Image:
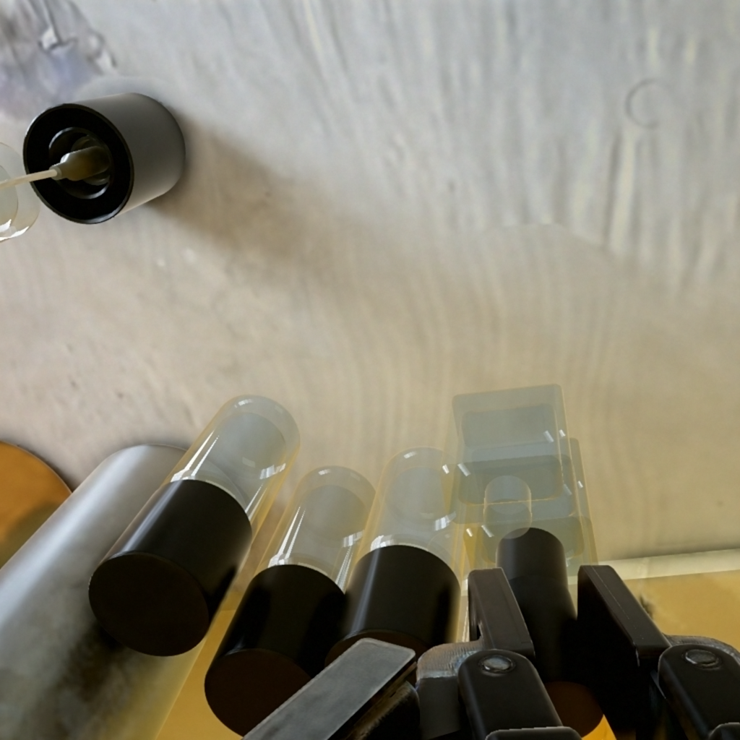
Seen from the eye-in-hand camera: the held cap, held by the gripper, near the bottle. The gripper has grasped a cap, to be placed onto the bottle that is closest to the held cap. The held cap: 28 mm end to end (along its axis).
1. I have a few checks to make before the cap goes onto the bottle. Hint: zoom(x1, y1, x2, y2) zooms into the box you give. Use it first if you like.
zoom(400, 400, 740, 740)
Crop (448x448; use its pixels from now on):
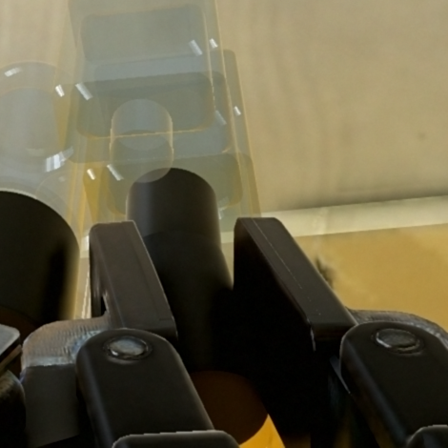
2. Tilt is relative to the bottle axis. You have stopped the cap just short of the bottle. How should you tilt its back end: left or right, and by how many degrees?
Left, 9.8°
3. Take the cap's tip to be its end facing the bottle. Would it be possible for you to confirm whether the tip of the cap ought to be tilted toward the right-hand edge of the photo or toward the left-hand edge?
It ought to be tilted toward the right-hand edge.
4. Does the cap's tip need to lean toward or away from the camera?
It needs to lean away from the camera.
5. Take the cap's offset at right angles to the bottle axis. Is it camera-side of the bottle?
No.
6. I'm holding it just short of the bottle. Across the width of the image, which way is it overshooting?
To the right.
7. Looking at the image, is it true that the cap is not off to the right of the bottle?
No
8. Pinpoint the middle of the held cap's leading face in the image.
(169, 273)
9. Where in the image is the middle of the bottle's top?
(141, 156)
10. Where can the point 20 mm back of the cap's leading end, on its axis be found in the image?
(193, 372)
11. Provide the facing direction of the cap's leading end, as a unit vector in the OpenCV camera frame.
[-0.01, -0.49, 0.87]
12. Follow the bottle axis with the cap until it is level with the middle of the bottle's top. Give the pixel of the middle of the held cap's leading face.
(166, 160)
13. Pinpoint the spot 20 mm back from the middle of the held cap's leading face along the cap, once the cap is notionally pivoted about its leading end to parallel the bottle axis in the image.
(171, 361)
